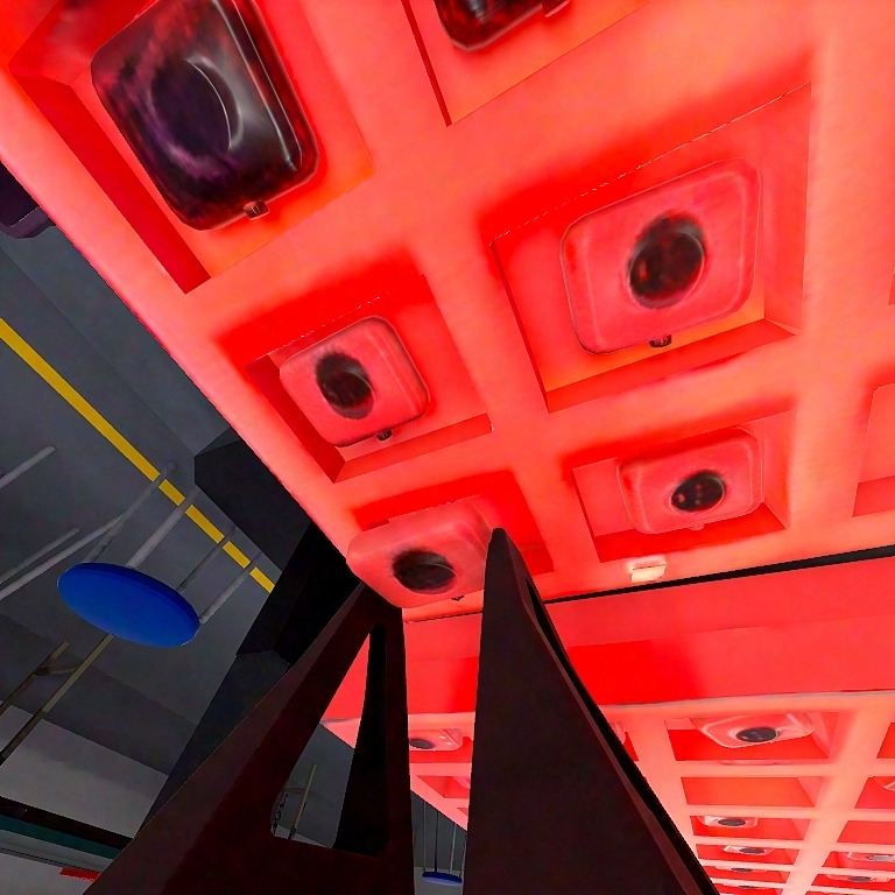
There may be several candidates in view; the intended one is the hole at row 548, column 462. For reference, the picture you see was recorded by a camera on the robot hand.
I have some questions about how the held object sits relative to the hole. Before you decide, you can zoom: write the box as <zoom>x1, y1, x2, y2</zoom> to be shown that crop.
<zoom>220, 270, 670, 720</zoom>
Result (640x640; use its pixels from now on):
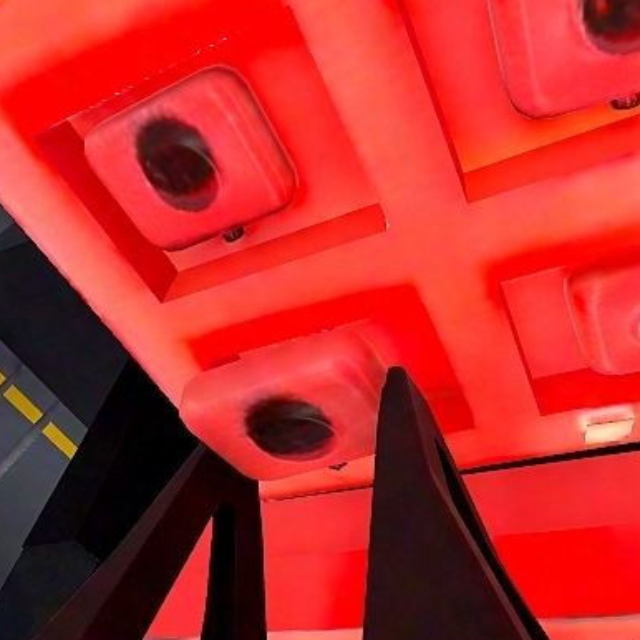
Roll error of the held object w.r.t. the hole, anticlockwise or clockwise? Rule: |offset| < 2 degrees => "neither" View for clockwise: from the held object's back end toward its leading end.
neither
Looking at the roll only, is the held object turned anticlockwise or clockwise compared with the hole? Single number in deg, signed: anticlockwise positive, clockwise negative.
+1
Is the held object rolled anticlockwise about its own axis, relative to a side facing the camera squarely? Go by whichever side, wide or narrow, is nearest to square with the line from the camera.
yes
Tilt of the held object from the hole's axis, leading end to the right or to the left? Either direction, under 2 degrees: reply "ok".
left
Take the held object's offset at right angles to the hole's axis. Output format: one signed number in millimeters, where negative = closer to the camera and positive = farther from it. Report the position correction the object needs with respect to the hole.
24
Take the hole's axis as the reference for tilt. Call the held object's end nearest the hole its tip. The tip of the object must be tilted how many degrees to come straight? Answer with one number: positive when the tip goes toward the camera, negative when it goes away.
-5°
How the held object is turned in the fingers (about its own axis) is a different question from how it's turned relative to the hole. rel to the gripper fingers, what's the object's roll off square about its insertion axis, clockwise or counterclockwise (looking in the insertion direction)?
clockwise
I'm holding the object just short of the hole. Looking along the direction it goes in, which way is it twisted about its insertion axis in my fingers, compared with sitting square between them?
Clockwise
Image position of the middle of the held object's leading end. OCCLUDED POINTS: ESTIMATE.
(299, 395)
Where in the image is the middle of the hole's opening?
(344, 395)
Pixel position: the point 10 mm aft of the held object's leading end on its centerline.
(298, 438)
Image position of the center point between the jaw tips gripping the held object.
(315, 414)
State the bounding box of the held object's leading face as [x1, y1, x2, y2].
[170, 315, 417, 456]
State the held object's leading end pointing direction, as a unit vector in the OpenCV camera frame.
[-0.02, -0.64, 0.77]
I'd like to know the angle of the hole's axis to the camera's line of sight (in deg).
50 degrees
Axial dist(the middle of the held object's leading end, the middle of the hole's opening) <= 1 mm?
no
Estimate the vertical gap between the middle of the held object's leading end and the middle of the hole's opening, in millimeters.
23 mm
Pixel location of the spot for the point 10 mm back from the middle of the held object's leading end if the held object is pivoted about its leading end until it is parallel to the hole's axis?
(292, 435)
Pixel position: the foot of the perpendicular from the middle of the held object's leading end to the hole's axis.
(337, 469)
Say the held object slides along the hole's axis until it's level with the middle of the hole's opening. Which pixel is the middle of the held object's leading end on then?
(312, 324)
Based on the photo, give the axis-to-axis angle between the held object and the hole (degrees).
9 degrees
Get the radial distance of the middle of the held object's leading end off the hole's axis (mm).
27 mm
